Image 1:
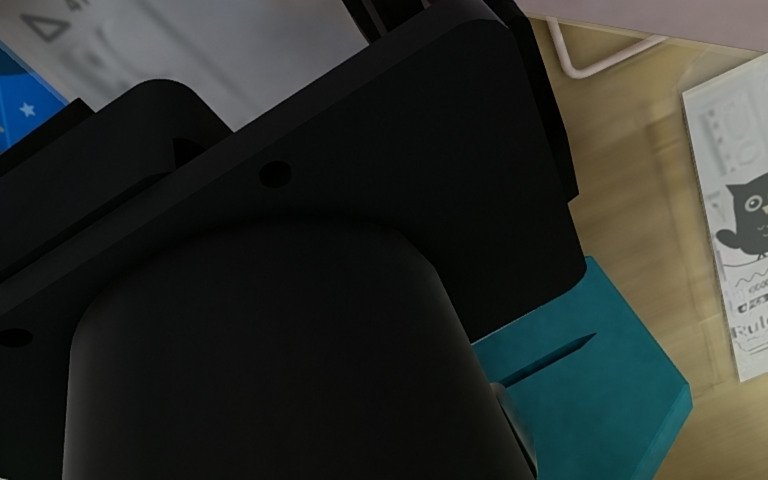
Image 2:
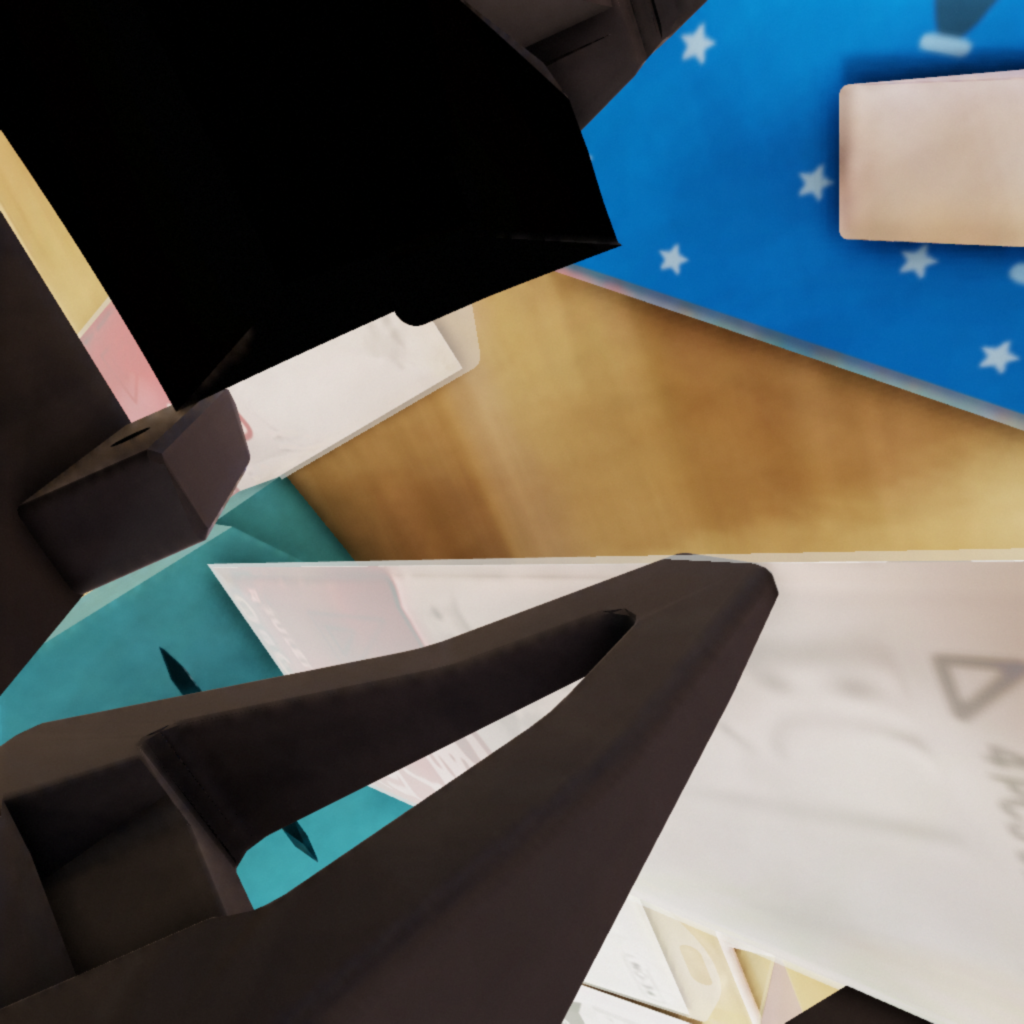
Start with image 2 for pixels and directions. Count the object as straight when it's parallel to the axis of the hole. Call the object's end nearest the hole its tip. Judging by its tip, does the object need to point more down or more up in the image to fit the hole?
up
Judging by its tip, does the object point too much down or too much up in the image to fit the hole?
down
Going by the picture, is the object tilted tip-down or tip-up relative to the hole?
tip-down
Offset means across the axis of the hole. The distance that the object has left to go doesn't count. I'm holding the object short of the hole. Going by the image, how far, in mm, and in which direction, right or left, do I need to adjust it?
12.6 mm, left
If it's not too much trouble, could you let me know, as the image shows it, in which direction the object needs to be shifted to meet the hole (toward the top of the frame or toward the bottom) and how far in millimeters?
Toward the bottom of the frame, 23.3 mm
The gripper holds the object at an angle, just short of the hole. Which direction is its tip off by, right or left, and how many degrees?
Left, 6.7 degrees
